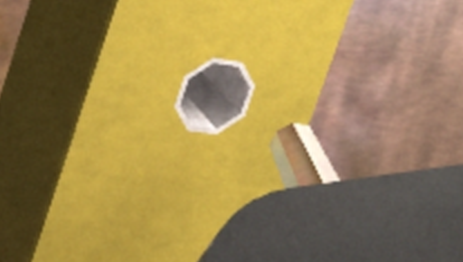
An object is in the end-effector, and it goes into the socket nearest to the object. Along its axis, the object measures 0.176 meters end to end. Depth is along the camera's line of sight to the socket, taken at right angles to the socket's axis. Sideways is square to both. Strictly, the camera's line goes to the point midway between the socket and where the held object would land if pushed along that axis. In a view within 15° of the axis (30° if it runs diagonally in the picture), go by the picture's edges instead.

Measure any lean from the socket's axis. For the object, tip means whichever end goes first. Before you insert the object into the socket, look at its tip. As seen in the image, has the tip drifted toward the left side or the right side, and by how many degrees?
The right side, 13 degrees

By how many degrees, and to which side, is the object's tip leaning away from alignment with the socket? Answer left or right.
13 degrees, right

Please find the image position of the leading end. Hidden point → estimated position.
[292, 141]

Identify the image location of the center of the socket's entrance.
[215, 96]

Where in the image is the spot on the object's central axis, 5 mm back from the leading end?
[303, 166]

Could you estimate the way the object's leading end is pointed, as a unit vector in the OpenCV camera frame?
[-0.33, -0.59, 0.74]

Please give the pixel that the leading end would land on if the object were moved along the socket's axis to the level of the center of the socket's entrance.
[236, 82]
